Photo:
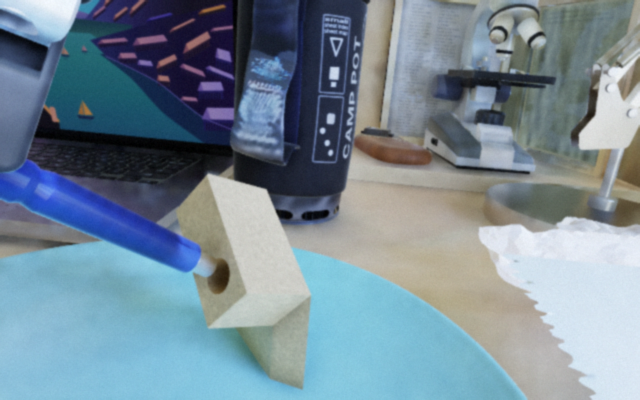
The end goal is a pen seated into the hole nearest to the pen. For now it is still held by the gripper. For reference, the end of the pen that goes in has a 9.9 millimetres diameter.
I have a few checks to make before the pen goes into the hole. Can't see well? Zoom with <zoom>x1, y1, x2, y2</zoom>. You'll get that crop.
<zoom>110, 180, 250, 320</zoom>
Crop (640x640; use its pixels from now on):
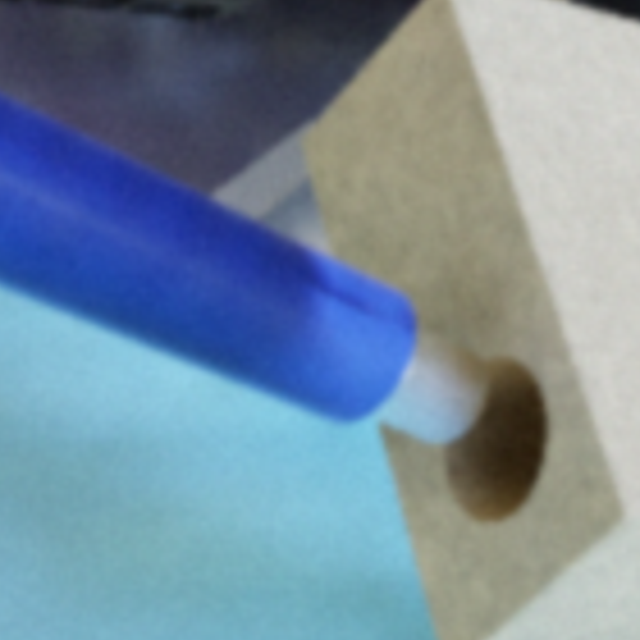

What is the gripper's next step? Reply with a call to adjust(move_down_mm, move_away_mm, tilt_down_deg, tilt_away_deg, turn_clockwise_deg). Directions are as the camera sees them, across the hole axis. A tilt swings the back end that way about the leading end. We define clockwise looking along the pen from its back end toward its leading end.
adjust(2.5, -1.8, 15, 5, 0)

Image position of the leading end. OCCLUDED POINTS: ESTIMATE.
(459, 400)

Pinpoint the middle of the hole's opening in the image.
(494, 439)

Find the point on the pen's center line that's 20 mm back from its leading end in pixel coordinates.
(235, 302)

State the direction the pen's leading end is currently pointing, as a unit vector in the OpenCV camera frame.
[0.53, 0.43, 0.73]

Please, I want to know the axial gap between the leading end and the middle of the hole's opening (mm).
2

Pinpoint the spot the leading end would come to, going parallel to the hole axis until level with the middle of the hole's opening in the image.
(482, 402)
